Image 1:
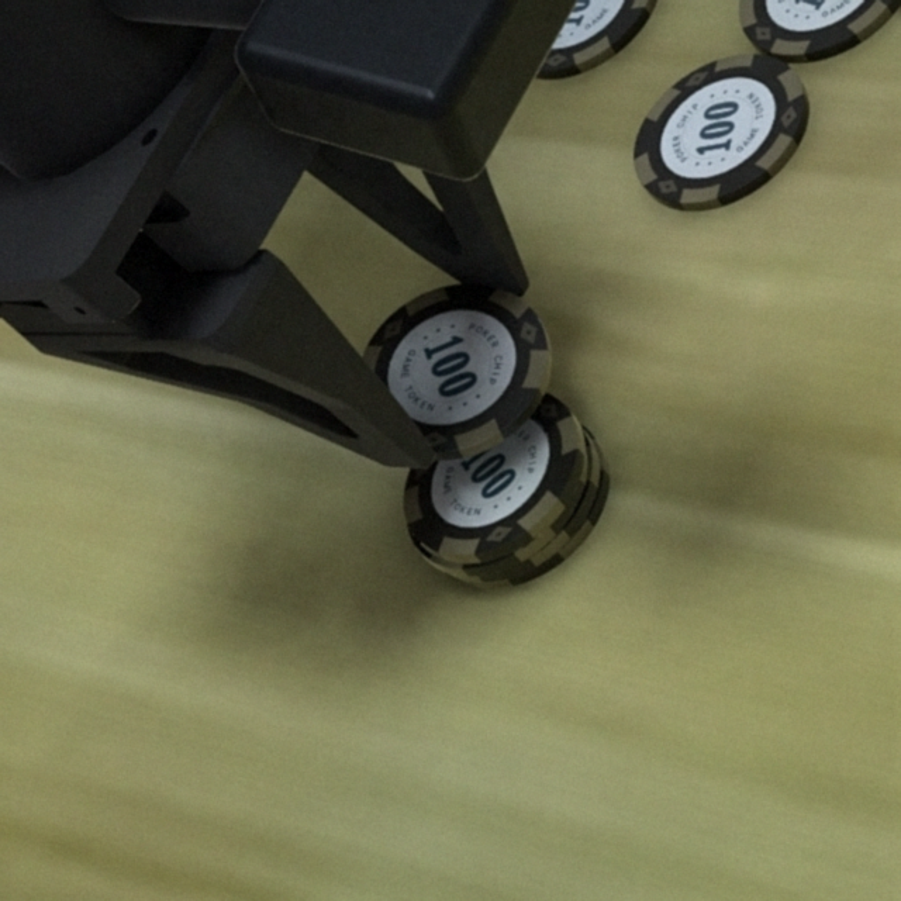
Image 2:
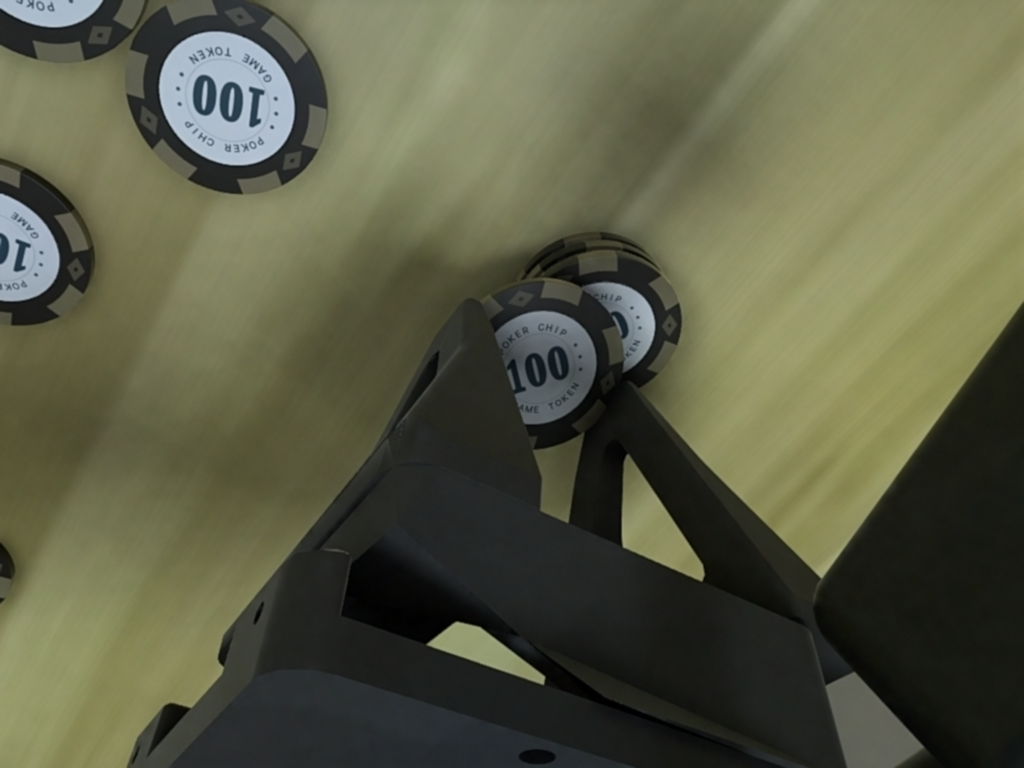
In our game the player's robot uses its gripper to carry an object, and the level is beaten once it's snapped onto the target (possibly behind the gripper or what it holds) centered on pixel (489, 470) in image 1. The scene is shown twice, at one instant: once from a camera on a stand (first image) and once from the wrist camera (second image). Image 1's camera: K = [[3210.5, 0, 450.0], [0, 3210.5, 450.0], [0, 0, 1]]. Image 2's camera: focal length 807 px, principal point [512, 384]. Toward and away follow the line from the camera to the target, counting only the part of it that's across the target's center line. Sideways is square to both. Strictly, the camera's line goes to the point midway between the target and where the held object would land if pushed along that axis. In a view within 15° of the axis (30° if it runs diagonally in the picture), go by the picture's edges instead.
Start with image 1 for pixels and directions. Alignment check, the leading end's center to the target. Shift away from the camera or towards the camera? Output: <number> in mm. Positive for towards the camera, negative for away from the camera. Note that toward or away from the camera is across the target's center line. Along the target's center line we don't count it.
15.1
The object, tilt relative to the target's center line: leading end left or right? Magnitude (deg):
left, 7 degrees
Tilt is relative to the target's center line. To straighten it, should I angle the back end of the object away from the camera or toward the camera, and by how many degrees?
Away from the camera, 12 degrees
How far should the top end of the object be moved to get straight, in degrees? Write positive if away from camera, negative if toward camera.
+12°
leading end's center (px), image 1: [456, 375]
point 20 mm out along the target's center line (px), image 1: [440, 414]
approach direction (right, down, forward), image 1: [0.49, 0.55, 0.68]
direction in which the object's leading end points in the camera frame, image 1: [0.30, 0.50, 0.81]
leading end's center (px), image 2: [535, 364]
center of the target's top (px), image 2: [599, 333]
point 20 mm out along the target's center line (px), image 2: [616, 379]
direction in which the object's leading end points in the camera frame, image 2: [-0.22, -0.36, 0.91]
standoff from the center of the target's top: 11.6 mm
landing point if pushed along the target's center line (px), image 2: [529, 338]
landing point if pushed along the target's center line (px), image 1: [483, 407]
